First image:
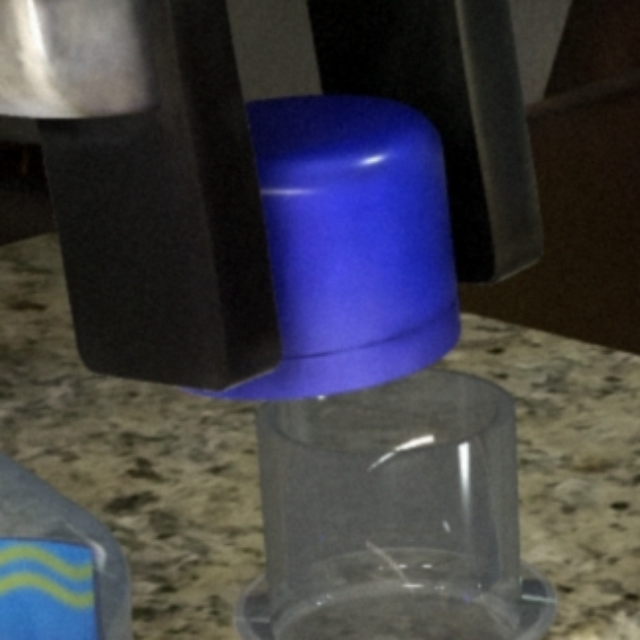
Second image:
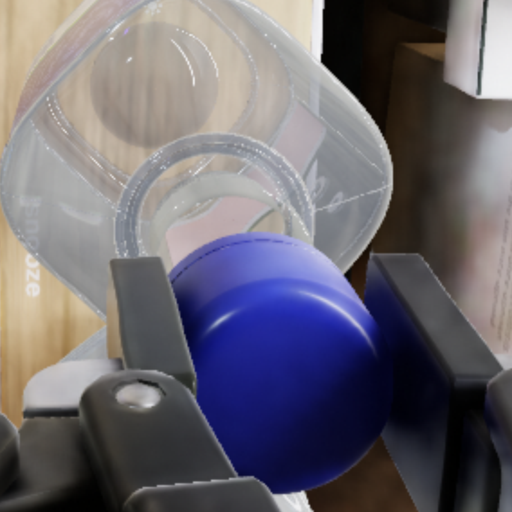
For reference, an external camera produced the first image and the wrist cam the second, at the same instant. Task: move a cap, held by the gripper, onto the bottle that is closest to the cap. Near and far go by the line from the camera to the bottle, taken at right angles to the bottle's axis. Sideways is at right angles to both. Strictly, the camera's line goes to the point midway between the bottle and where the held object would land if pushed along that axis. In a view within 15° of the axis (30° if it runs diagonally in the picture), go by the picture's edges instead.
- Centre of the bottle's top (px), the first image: [385, 409]
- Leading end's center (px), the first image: [305, 346]
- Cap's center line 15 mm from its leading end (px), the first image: [289, 198]
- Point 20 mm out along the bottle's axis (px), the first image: [375, 210]
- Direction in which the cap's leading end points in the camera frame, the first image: [0.09, 0.94, 0.33]
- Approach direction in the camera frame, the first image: [0.05, 0.94, 0.33]
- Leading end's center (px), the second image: [251, 332]
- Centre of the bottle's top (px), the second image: [229, 267]
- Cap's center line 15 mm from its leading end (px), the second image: [271, 375]
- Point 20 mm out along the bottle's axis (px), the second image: [248, 313]
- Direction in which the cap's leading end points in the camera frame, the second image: [-0.01, -0.26, 0.97]
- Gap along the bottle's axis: 0.56 cm
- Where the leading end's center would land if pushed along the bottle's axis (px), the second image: [246, 319]
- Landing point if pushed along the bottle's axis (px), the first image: [309, 399]

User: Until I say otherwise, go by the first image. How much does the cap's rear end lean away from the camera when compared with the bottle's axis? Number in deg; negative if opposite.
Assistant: 0

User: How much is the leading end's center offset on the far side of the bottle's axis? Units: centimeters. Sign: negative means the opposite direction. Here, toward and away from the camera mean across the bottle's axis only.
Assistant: 0.40

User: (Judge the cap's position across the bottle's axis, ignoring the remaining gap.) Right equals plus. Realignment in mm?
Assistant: 7.4 mm

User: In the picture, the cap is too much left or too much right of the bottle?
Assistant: Too much left

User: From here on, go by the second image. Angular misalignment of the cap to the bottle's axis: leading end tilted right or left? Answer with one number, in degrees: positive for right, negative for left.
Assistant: -1
